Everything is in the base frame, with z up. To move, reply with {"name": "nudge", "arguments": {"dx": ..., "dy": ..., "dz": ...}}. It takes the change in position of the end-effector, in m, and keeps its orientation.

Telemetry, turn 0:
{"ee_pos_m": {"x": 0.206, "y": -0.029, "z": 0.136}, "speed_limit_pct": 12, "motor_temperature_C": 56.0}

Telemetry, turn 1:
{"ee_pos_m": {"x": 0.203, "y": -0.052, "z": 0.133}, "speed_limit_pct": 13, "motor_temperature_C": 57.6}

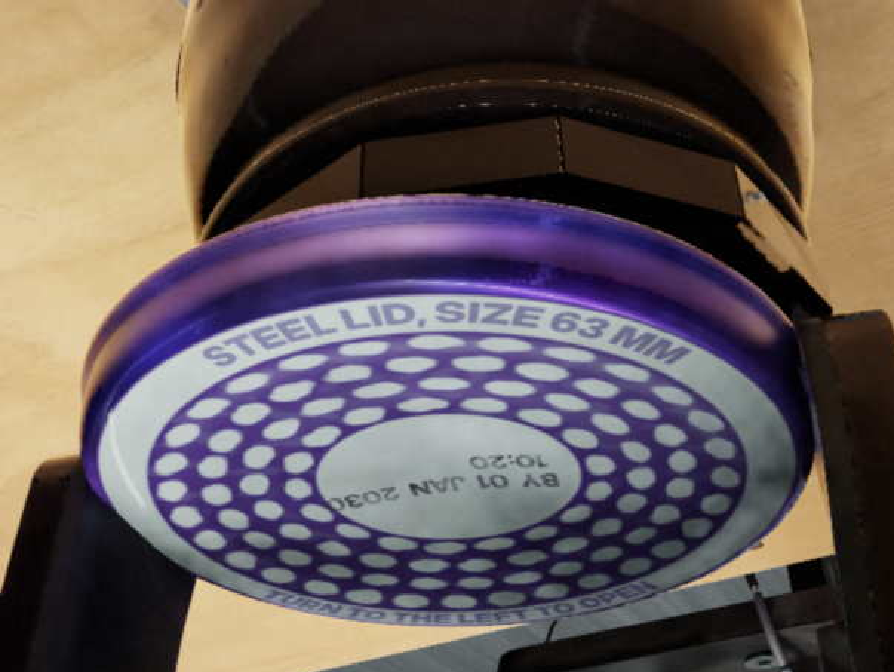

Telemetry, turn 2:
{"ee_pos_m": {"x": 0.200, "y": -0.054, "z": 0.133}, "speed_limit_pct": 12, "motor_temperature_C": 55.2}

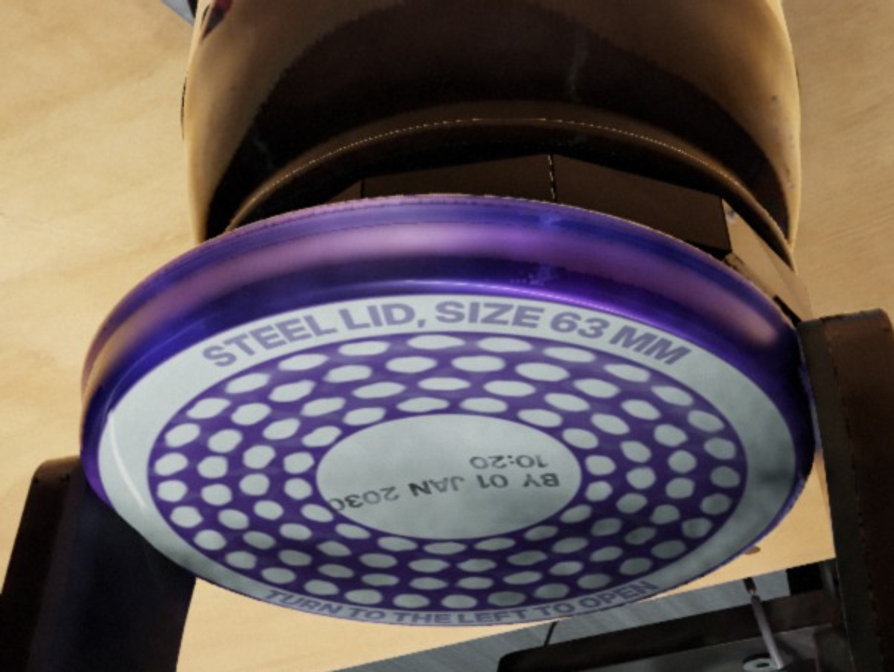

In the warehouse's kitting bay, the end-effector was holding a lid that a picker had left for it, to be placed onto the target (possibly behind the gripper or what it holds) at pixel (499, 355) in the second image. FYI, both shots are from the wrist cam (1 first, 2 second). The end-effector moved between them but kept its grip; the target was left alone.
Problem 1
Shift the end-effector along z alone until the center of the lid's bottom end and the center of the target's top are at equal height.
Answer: {"name": "nudge", "arguments": {"dx": 0.000, "dy": 0.000, "dz": -0.011}}

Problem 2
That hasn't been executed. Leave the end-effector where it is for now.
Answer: {"name": "nudge", "arguments": {"dx": 0.000, "dy": 0.000, "dz": 0.000}}

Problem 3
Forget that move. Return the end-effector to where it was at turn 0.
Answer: {"name": "nudge", "arguments": {"dx": 0.006, "dy": 0.025, "dz": 0.003}}
